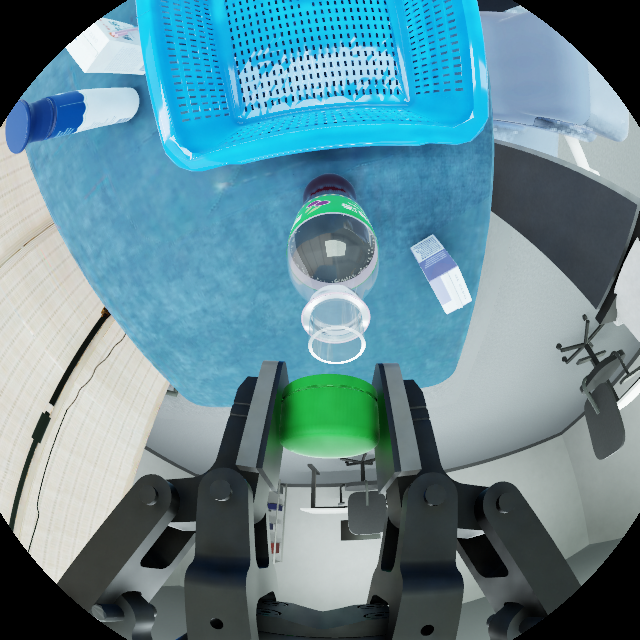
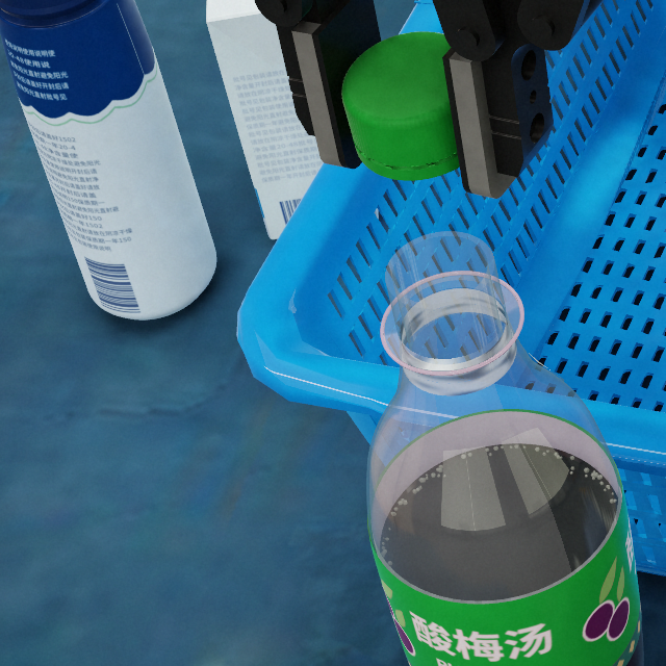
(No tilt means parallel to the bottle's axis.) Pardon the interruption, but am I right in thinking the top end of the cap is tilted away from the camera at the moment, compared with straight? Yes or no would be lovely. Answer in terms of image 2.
No
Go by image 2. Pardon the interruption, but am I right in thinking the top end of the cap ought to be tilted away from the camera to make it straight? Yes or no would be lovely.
Yes
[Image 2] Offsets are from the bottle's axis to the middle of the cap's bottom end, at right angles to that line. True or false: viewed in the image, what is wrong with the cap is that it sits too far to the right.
True
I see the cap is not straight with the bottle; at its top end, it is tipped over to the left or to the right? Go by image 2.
It is tipped to the left.
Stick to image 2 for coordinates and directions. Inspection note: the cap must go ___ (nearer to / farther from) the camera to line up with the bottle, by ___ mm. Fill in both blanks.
Nearer to, 10.4 mm
